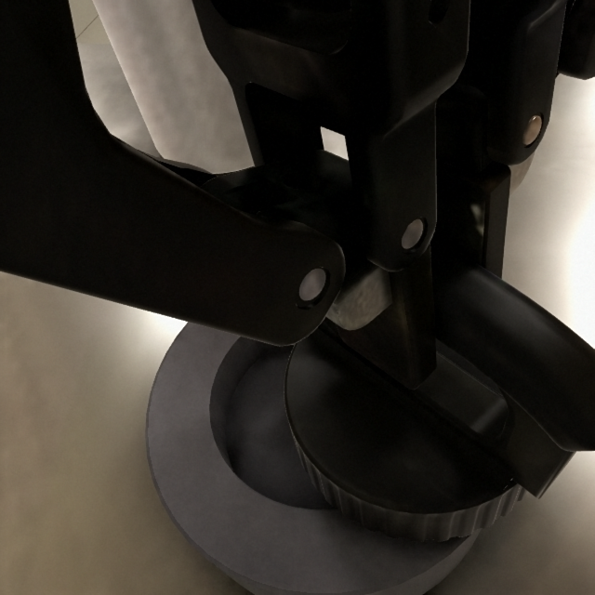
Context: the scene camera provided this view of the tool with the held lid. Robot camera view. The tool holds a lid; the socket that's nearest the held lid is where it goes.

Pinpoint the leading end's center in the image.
[413, 415]
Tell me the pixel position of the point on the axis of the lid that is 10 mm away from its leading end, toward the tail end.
[414, 398]
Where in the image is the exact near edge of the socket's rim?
[327, 511]
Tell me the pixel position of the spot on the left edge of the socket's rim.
[209, 400]
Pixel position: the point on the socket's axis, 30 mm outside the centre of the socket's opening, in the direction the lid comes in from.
[309, 339]
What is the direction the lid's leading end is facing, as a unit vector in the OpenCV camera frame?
[0.15, 0.61, 0.78]
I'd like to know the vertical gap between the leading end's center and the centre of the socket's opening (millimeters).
1.9 mm
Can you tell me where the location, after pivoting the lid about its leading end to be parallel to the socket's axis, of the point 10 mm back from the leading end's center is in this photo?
[414, 399]
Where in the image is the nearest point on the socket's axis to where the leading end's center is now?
[321, 388]
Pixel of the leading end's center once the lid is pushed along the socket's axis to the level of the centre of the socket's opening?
[413, 418]
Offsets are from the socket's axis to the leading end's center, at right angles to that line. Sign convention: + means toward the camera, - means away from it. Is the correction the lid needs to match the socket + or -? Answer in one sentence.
The correction is -.
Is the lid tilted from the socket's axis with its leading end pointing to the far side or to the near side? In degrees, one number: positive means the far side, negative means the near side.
-1
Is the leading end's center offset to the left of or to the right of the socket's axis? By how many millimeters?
Right, 26.1 mm
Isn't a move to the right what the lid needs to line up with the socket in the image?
No
